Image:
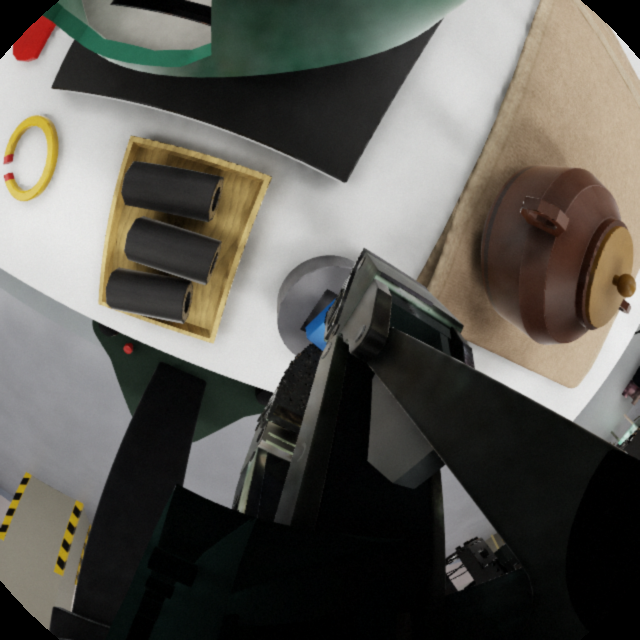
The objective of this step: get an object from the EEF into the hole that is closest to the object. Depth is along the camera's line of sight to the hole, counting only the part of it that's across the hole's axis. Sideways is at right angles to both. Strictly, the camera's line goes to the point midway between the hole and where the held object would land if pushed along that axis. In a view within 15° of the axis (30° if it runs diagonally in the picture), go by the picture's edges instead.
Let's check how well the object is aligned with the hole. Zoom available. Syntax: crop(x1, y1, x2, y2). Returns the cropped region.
crop(270, 260, 390, 380)
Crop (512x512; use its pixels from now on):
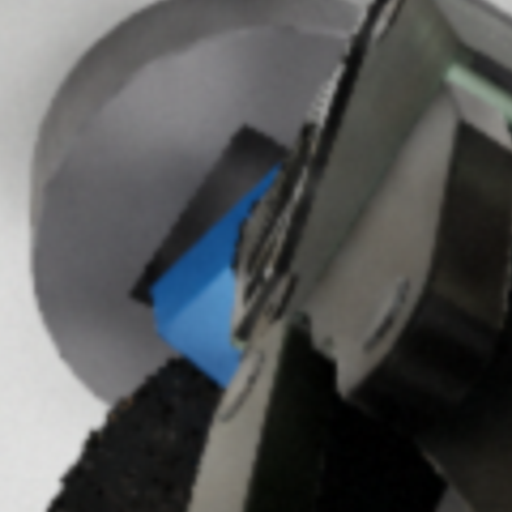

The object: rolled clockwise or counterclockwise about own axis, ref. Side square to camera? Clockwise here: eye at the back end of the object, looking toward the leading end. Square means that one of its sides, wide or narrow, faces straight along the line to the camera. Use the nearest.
Counterclockwise

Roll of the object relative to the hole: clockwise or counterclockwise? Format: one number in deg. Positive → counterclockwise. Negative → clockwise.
-12

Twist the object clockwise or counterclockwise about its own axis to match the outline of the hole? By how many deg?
Counterclockwise, 12°

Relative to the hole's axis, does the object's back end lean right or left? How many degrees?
Left, 1°

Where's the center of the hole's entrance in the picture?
[272, 257]

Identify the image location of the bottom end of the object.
[285, 280]

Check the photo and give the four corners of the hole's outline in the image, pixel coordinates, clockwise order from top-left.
[243, 122], [415, 220], [298, 377], [127, 295]

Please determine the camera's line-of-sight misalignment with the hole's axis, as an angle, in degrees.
30°

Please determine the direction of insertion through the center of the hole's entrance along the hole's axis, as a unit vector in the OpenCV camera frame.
[-0.14, -0.47, 0.87]

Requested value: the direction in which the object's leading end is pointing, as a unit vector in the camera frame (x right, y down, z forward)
[-0.10, -0.43, 0.90]

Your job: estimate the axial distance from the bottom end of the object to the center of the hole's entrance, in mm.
4 mm

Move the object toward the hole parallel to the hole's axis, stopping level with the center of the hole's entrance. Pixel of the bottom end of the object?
[279, 265]
